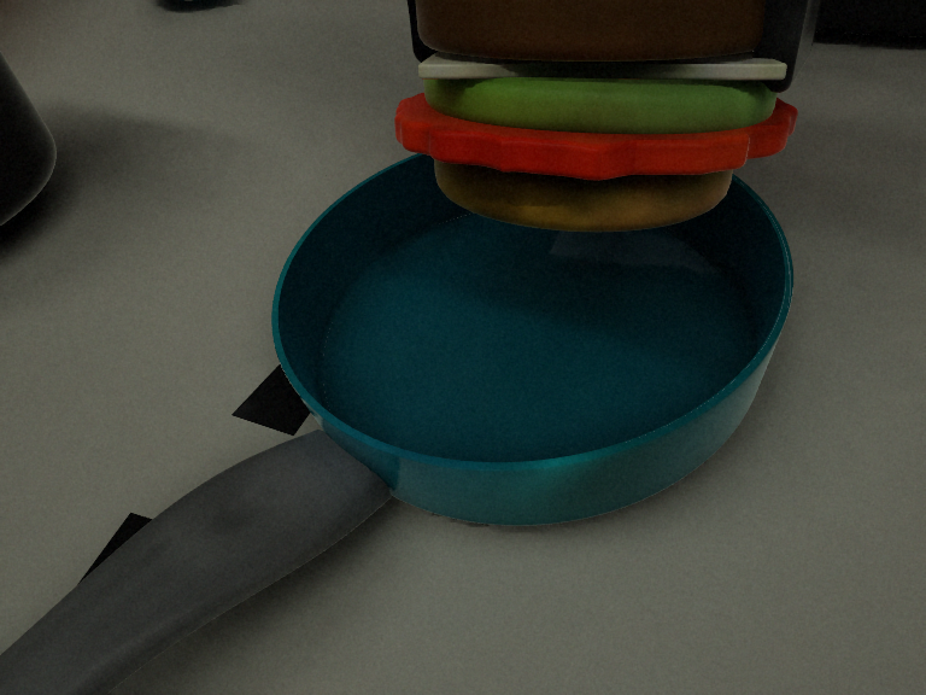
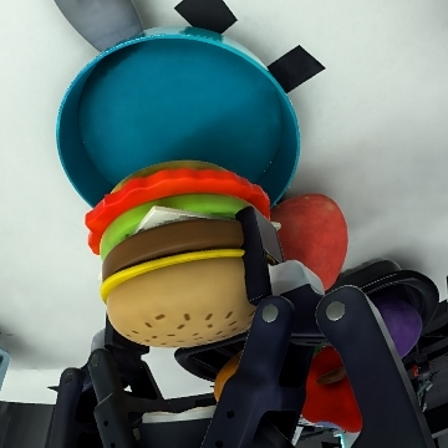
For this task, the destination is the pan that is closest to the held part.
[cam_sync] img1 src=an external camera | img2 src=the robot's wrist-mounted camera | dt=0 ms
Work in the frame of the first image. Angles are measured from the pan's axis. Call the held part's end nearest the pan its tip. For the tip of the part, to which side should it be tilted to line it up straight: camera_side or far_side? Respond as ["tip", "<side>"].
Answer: ["tip", "far_side"]
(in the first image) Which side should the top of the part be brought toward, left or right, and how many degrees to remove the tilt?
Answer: Left, 7°
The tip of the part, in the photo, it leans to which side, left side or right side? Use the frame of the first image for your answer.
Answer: left
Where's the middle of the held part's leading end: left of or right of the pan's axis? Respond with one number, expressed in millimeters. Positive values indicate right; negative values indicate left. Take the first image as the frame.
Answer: 14
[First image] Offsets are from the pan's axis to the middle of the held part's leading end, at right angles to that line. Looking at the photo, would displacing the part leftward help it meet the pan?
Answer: Yes
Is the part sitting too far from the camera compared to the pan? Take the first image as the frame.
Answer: Yes
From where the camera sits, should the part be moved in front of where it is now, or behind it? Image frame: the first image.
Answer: in front
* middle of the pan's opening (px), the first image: (517, 255)
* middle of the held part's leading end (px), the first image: (576, 189)
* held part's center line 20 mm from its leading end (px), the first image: (583, 92)
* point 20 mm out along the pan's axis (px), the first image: (507, 179)
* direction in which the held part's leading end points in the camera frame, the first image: [0.01, 0.87, 0.50]
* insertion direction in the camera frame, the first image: [0.16, 0.69, 0.71]
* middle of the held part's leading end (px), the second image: (174, 200)
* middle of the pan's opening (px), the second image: (174, 158)
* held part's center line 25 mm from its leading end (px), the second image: (183, 249)
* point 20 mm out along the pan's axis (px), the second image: (171, 186)
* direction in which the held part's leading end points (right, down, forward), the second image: [-0.15, -0.75, 0.65]
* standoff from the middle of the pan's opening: 11 mm
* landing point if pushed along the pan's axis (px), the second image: (176, 184)
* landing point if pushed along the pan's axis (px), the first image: (578, 231)
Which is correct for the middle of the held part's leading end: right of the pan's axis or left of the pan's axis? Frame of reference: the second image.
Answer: right
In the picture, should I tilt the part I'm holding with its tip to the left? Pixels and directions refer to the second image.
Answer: No
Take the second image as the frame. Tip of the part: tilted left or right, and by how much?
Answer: Left by 14°
